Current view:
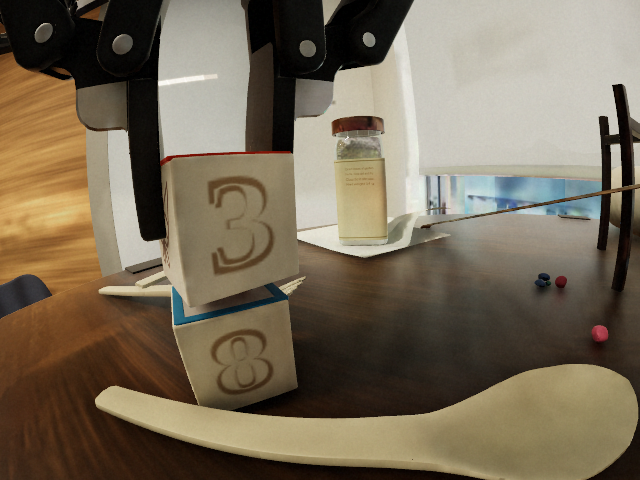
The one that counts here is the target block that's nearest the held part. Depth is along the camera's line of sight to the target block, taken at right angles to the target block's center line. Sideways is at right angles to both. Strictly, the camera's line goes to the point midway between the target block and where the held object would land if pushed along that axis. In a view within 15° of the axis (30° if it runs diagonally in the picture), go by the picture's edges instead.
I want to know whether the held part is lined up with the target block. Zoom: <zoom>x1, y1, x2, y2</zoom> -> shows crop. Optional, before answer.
<zoom>130, 140, 400, 410</zoom>
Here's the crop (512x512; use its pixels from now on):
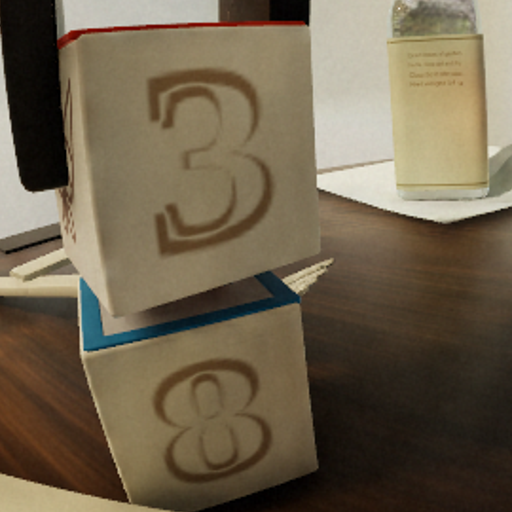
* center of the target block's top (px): x=174, y=286
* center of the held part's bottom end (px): x=180, y=256
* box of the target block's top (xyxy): [74, 242, 306, 350]
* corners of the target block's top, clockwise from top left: x=74, y=276, x=240, y=242, x=306, y=295, x=79, y=350
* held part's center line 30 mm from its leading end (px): x=153, y=38
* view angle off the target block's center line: 70°
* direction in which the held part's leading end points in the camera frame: [0.06, 0.97, 0.23]
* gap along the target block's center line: 4.5 mm
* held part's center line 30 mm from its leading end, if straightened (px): x=154, y=39
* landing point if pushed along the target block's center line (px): x=185, y=286

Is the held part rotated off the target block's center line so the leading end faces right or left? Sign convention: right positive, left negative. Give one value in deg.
0

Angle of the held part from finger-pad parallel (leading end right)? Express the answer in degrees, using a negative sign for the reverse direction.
0

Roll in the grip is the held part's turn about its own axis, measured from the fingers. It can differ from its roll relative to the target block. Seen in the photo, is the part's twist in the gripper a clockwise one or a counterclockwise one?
It's a counterclockwise twist.

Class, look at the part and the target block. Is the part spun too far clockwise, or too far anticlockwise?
anticlockwise

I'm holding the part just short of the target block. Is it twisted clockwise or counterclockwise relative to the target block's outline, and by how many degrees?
Counterclockwise, 11 degrees.
